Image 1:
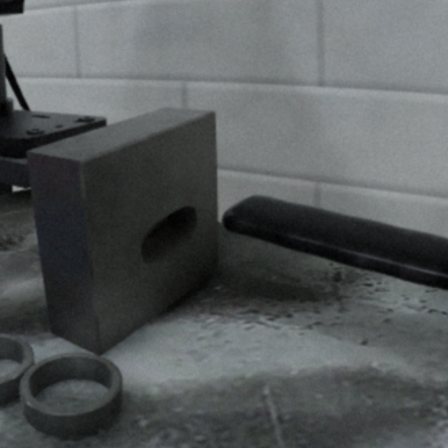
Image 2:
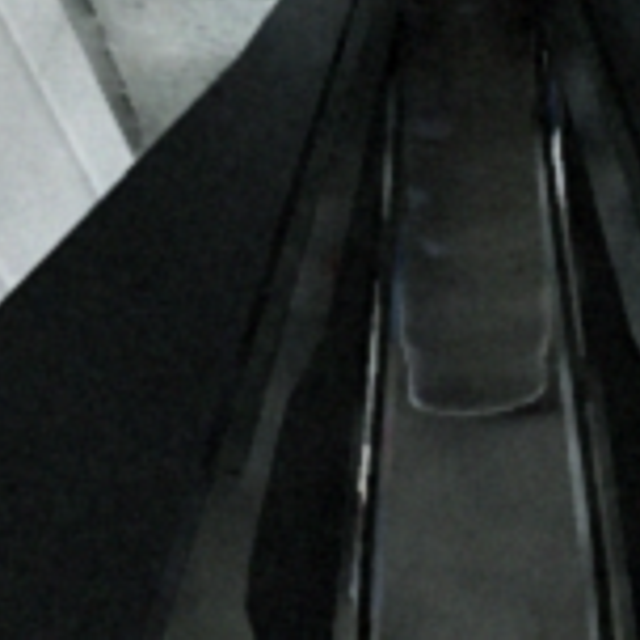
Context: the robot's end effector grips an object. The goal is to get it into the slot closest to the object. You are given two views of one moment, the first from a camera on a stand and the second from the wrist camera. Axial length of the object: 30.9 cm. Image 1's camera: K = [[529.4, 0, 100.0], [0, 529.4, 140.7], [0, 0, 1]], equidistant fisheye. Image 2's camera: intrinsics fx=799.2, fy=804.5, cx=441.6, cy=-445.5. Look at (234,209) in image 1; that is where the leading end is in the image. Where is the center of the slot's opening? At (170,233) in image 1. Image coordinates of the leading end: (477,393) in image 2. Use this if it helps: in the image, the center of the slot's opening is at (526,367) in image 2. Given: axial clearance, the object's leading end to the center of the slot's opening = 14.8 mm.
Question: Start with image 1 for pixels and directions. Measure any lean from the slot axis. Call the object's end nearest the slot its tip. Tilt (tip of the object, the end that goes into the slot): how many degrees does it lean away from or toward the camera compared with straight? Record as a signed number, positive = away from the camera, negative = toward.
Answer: -3°
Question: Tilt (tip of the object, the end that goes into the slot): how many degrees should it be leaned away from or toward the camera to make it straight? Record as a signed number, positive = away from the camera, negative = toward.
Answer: 3°
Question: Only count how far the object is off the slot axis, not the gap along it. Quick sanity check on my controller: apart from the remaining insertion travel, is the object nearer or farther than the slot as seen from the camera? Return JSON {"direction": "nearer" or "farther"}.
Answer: {"direction": "farther"}
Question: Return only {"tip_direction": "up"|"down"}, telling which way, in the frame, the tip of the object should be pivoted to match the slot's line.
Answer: {"tip_direction": "down"}
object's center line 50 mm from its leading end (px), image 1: (420,256)
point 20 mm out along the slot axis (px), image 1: (235,249)
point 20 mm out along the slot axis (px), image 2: (531,316)
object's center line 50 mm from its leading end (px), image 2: (471,200)
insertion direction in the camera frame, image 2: [0.01, 0.88, 0.47]
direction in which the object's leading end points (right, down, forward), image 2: [0.03, 0.91, 0.41]
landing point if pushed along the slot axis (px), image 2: (476,429)
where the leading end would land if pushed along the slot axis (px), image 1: (188,200)
